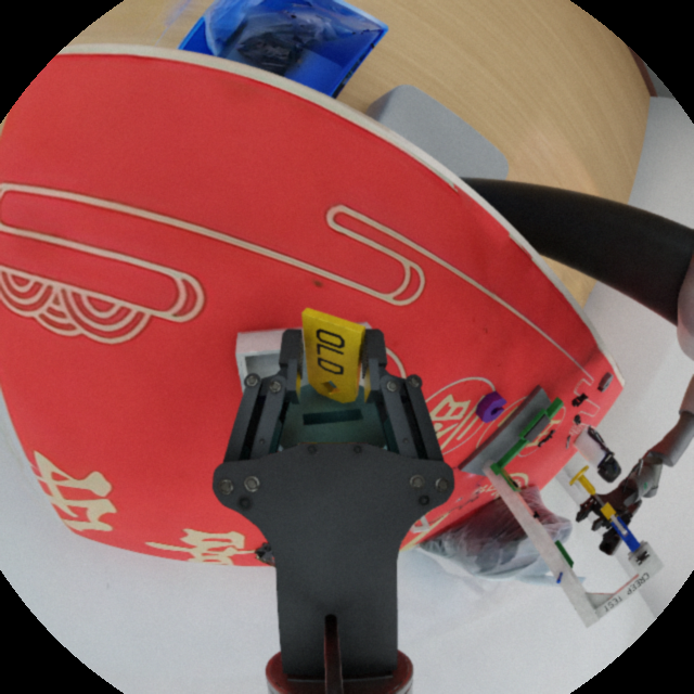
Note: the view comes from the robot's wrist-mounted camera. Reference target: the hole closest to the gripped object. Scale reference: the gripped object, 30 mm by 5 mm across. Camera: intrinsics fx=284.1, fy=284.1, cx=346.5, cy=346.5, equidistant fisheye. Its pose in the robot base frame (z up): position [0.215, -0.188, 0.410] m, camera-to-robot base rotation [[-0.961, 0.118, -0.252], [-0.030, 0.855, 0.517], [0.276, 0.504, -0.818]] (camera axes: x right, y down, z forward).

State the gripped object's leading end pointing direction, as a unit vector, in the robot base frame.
[-0.06, 0.97, -0.24]

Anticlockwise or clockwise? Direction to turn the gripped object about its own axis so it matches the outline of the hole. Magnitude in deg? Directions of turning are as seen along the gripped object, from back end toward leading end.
35° anticlockwise

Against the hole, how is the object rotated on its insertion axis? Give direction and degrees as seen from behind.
Clockwise 35°

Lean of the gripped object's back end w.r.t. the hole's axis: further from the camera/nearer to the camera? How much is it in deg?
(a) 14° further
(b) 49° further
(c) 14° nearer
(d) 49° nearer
c

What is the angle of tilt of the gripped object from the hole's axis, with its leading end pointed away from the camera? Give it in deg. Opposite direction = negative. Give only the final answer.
14

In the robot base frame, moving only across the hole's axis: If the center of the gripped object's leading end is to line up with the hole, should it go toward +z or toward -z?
+z

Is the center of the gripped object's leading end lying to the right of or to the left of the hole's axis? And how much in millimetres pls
0.1 mm left

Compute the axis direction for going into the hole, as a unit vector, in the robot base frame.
[0.00, 1.00, 0.00]

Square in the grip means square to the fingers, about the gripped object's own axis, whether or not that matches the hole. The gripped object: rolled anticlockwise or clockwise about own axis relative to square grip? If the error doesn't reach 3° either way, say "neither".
clockwise

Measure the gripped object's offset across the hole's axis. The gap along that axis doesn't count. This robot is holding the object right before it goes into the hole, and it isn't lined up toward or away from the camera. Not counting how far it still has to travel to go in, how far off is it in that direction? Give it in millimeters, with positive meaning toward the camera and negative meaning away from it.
-13.9 mm

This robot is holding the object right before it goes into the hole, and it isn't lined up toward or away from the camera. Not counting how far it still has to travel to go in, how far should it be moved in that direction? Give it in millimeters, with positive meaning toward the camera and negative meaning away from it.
+13.9 mm

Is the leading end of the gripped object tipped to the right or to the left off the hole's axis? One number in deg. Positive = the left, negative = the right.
0
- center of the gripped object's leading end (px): (332, 395)
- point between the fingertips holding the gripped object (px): (332, 336)
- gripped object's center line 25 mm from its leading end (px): (332, 368)
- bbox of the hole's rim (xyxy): [302, 408, 363, 425]
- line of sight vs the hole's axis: 45°
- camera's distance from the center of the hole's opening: 16.4 cm
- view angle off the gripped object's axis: 35°
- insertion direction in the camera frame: [-0.03, 0.86, 0.52]
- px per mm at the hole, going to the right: 1.8
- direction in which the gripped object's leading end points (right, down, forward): [-0.04, 0.70, 0.71]
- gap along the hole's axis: 4.3 mm
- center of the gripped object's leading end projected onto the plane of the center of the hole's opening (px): (332, 400)
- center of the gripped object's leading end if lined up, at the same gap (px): (332, 411)
